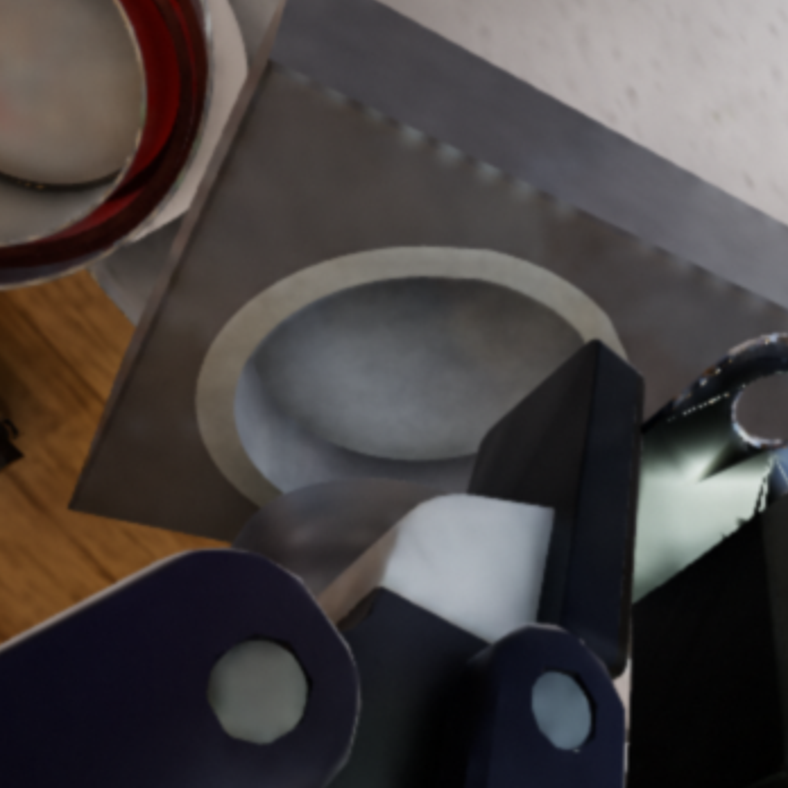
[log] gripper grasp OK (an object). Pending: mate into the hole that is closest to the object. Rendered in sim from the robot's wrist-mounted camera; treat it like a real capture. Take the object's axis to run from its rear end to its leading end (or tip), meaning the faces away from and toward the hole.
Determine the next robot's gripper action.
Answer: Swing the object's rear end 14 degrees to the right and 3 degrees away from the viewer, pivoting on its leading end. Move the object 4.8 mm to the right and 25.7 mm toward the viewer. Then slide it straight in.
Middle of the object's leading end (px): (398, 585)
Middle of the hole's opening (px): (429, 417)
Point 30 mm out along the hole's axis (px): (432, 579)
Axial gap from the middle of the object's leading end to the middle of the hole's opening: 12.7 mm
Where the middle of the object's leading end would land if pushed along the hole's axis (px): (399, 523)
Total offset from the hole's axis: 26.2 mm
